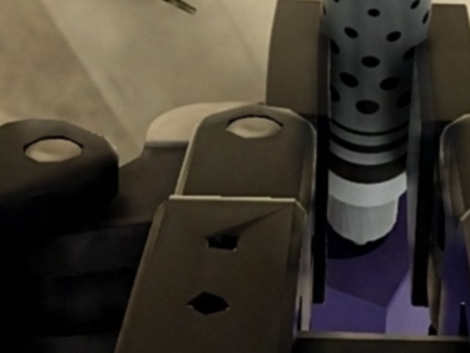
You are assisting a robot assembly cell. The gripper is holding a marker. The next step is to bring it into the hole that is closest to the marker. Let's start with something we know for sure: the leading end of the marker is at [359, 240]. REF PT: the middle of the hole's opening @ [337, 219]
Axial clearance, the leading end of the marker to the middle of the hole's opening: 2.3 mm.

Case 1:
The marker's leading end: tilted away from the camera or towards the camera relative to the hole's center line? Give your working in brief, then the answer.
Leading end at [359, 240]
30 mm back along its center line: [368, 102]
If it were straight, that would be at [370, 70]
The difference has a component of 28.0 px towards the camera
At about 5.1 px/mm, that's 28.0 / 5.1 = 5.5 mm
Its rear end leans asin(5.5 / 30) = 11° that way, so its leading end points away from the camera
Answer: Away
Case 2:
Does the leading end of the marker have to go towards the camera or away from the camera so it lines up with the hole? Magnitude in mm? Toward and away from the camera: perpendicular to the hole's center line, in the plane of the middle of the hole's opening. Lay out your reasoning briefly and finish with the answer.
Leading end at [359, 240], hole at [337, 219]
Gap along the axis ≈ 2.3 mm
Pushed straight in, it lands at [359, 251]
Its miss has a component of 30.9 px towards the camera
Scale that way ≈ 5.01 px/mm
Offset = 30.9 / 5.01 = 6.2 mm
Answer: 6.2 mm away
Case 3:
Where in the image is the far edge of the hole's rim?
[339, 181]
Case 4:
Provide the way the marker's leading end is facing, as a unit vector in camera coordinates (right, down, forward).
[0.00, 0.61, 0.79]
